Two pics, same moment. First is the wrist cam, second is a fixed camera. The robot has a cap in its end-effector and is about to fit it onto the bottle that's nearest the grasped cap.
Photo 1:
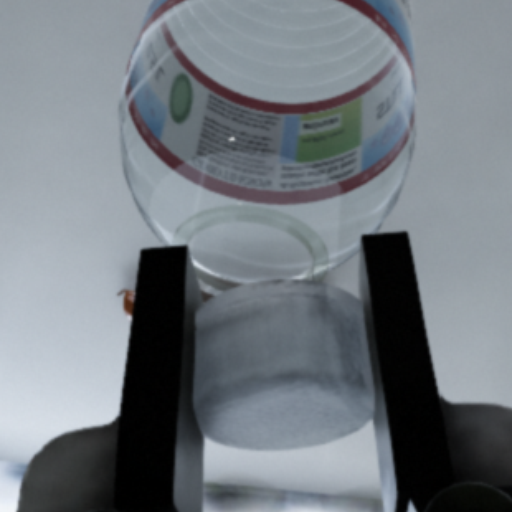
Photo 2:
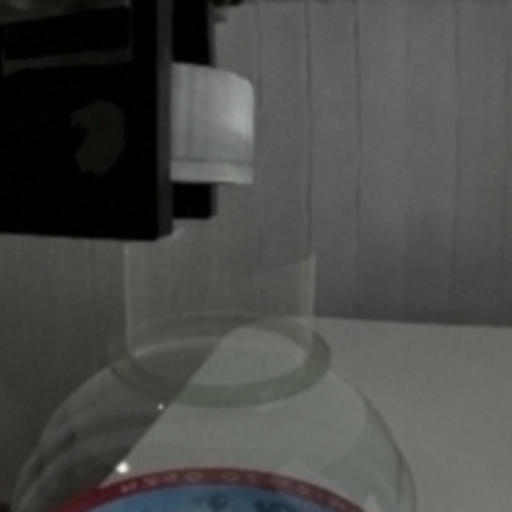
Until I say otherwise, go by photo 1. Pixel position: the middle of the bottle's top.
(249, 262)
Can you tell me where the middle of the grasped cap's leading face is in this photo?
(278, 330)
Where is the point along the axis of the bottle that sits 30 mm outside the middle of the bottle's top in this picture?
(228, 413)
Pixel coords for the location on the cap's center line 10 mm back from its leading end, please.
(283, 389)
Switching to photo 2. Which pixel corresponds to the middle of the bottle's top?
(219, 345)
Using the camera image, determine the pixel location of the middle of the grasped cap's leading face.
(152, 181)
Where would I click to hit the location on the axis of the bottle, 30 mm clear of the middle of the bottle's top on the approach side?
(219, 116)
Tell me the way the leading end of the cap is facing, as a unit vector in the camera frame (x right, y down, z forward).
[-0.03, 1.00, -0.01]
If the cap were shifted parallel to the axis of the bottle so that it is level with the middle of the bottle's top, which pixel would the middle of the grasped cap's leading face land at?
(155, 319)
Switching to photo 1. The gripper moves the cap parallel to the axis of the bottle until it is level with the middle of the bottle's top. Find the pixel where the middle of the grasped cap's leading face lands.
(289, 226)
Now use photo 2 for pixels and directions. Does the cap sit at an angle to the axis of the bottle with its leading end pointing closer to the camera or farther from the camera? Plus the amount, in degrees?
8° closer
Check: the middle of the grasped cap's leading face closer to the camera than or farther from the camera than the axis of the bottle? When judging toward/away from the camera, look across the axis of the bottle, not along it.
Farther
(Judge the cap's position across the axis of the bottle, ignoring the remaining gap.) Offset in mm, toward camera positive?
-10.4 mm
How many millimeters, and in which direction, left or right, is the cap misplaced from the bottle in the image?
8.9 mm, left
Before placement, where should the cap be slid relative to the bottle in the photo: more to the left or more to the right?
It should be slid more to the right.
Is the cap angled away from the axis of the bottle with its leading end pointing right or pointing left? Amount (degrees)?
2° left
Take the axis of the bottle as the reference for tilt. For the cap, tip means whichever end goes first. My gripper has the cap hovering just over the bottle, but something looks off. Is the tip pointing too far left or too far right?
Too far left.
